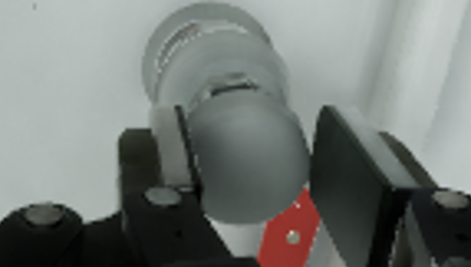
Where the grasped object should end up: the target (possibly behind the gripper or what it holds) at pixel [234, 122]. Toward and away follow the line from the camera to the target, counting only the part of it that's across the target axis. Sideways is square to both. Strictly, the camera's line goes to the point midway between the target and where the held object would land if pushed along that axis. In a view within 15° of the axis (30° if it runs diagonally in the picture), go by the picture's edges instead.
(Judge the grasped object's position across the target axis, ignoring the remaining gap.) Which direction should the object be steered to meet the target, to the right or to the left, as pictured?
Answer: It should be steered to the right.
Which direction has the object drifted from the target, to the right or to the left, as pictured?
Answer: It has drifted to the left.
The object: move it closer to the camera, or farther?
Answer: Farther
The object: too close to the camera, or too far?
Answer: Too close
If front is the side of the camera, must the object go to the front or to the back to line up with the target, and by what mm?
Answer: To the back, 2.7 mm.
